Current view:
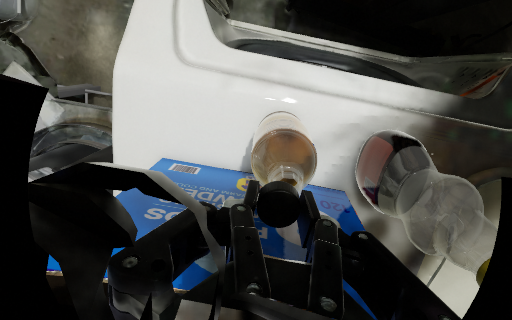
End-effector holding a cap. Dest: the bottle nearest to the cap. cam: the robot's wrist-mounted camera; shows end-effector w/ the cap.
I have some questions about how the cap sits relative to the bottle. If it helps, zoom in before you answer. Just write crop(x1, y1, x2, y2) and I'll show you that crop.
crop(240, 150, 340, 250)
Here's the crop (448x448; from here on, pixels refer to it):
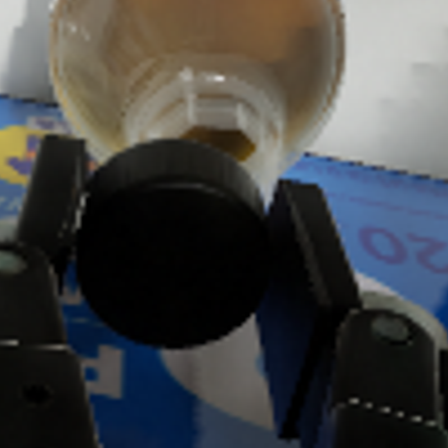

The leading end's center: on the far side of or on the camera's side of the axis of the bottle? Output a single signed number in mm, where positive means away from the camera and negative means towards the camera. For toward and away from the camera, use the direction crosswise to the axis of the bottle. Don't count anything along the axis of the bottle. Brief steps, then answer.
Leading end at [170, 225], bottle at [212, 180]
Gap along the axis ≈ 25.6 mm
Pushed straight on, it lands at [167, 156]
Its miss has a component of 27.1 px towards the camera
Scale that way ≈ 5.16 px/mm
Offset = 27.1 / 5.16 = 5.3 mm
=> -5.3
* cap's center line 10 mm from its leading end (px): [172, 257]
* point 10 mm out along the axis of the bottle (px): [215, 206]
